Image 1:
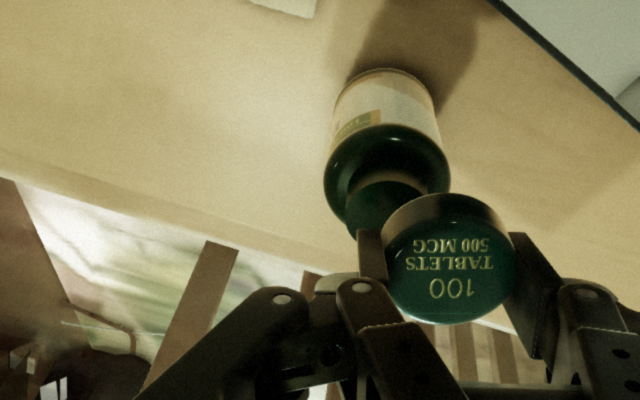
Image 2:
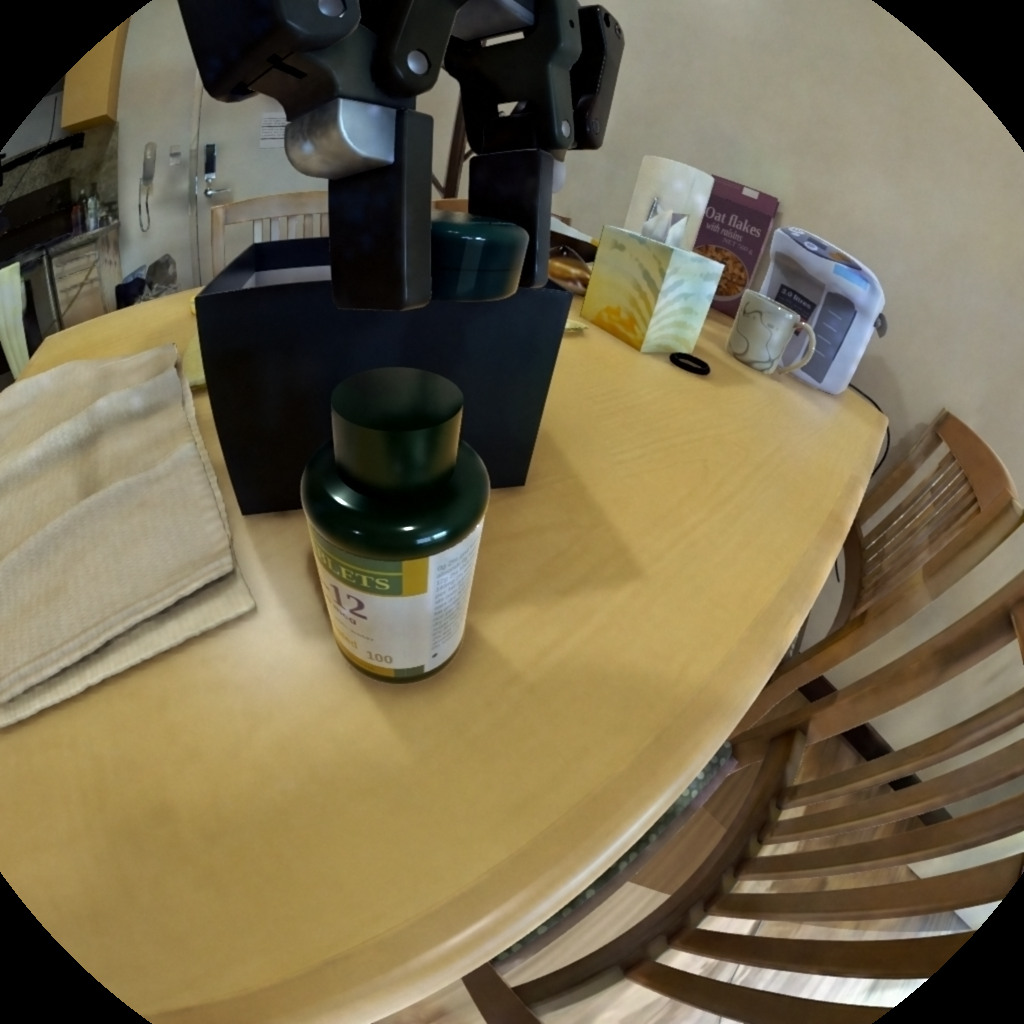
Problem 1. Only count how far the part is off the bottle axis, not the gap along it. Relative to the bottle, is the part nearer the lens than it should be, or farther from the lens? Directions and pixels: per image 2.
Farther
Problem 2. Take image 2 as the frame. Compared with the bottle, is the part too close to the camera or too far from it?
Too far
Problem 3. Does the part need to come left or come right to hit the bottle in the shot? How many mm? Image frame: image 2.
Left, 6.3 mm
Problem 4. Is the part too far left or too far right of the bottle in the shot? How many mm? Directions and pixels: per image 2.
Right, 6.3 mm
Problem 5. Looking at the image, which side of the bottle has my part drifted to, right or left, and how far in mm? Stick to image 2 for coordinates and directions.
Right, 6.3 mm
